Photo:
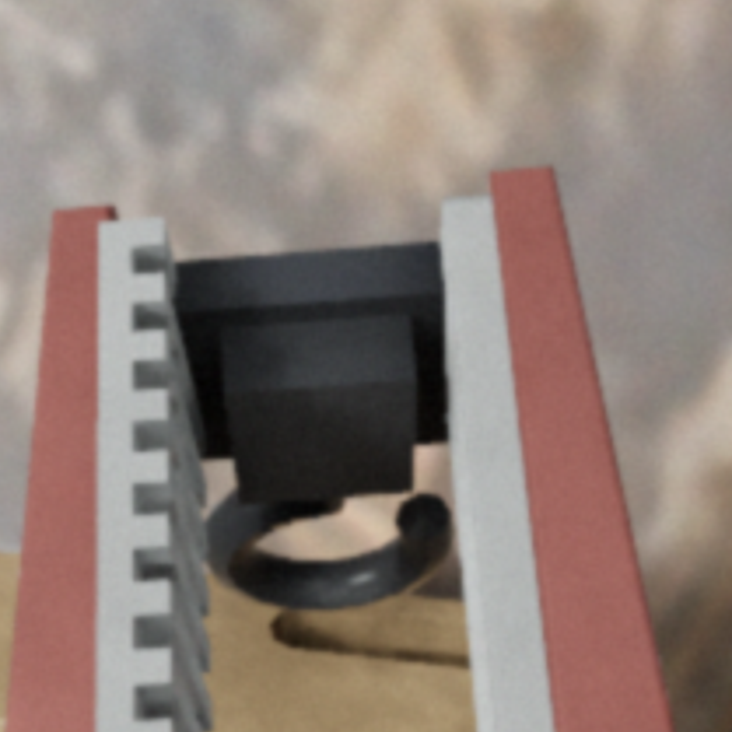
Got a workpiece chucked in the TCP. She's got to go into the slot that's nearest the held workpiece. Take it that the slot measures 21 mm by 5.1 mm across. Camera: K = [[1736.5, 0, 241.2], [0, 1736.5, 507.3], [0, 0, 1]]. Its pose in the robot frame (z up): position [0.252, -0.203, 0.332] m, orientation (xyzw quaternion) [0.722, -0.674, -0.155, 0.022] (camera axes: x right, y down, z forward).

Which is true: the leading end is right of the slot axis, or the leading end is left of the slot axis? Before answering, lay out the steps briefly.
Leading end at (329, 597), slot at (389, 637)
Gap along the axis ≈ 5.2 mm
Pushed straight in, it lands at (330, 640)
Its miss has a component of 58.7 px left
Scale that way ≈ 11.63 px/mm
Offset = 58.7 / 11.63 = 5.0 mm
Final answer: left
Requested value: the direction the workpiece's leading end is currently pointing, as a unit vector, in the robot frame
[-0.69, 0.04, -0.72]
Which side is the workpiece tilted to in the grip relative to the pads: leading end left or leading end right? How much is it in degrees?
2° left
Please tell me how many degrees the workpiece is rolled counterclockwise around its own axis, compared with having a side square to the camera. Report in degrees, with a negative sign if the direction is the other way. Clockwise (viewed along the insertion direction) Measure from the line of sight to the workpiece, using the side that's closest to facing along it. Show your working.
Across its leading end, its midline runs from (271, 601) to (387, 593)
Square to the camera, that would run from (271, 600) to (387, 594)
So it's rolled about 1° counterclockwise
Final answer: 1
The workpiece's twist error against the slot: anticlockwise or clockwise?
The twist error is anticlockwise.
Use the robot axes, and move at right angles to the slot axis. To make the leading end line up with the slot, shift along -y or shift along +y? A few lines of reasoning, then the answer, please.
Move right ≈ 5.1 mm, along [0.07, -0.99, -0.13]
Move farther from the camera ≈ 0.2 mm, along [0.46, 0.15, -0.88]
y: 5.1 × -0.99 + 0.2 × 0.15 = -5.0 mm
Final answer: -y
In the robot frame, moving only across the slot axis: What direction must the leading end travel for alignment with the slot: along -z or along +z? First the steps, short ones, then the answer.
Move right ≈ 5.1 mm, along [0.07, -0.99, -0.13]
Move farther from the camera ≈ 0.2 mm, along [0.46, 0.15, -0.88]
z: 5.1 × -0.13 + 0.2 × -0.88 = -0.8 mm
Final answer: -z
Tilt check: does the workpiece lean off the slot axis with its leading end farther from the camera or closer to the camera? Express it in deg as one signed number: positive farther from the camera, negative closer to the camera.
19
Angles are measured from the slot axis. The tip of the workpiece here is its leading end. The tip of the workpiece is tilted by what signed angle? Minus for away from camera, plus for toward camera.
-19°
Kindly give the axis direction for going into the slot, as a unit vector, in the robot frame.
[-0.89, 0.00, -0.46]
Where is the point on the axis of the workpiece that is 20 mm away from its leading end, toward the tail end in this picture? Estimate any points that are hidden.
(323, 477)
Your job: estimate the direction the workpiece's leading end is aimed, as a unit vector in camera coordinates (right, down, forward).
[0.07, 0.49, 0.87]
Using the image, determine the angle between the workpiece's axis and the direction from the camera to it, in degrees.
27
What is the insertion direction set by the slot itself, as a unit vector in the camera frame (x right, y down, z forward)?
[0.05, 0.75, 0.66]
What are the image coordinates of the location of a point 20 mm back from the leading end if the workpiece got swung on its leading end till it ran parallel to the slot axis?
(325, 412)
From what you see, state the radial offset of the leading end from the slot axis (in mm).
5.1
